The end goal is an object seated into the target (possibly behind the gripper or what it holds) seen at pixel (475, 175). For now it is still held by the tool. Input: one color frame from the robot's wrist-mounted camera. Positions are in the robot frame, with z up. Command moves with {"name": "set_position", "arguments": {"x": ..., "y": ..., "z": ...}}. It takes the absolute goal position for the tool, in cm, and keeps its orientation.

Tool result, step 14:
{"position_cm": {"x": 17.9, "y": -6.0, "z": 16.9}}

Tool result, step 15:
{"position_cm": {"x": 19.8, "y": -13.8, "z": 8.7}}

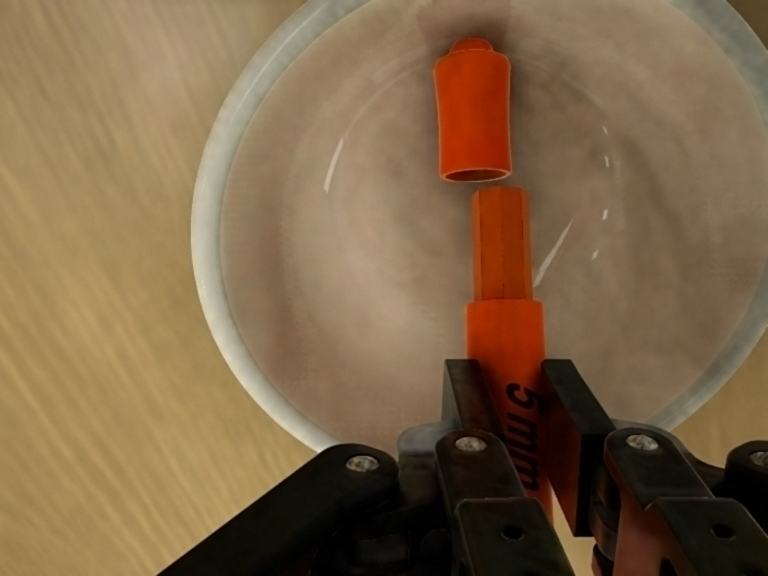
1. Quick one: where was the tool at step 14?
{"x": 17.9, "y": -6.0, "z": 16.9}
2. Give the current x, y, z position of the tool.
{"x": 19.8, "y": -13.8, "z": 8.7}
